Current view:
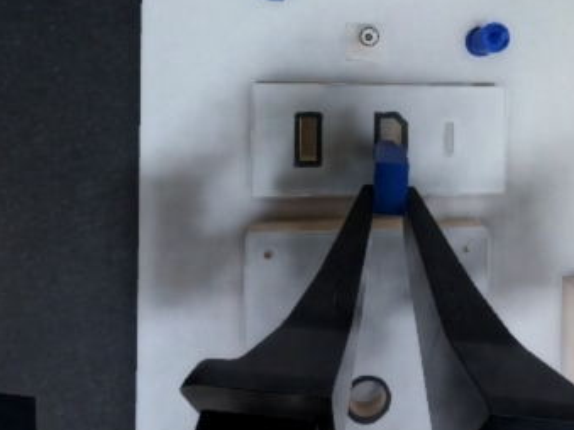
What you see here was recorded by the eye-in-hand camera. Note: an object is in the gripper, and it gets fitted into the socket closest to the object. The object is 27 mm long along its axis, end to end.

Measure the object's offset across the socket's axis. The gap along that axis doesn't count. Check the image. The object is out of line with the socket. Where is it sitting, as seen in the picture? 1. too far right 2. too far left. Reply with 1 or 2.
2
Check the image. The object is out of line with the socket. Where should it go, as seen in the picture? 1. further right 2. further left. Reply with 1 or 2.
1
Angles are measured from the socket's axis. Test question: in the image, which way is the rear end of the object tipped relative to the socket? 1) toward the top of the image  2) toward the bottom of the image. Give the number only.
2
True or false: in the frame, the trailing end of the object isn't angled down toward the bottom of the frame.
False
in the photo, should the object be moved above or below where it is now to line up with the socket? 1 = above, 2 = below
1
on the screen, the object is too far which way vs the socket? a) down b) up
a
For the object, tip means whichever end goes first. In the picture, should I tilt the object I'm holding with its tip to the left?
Yes
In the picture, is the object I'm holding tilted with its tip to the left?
No
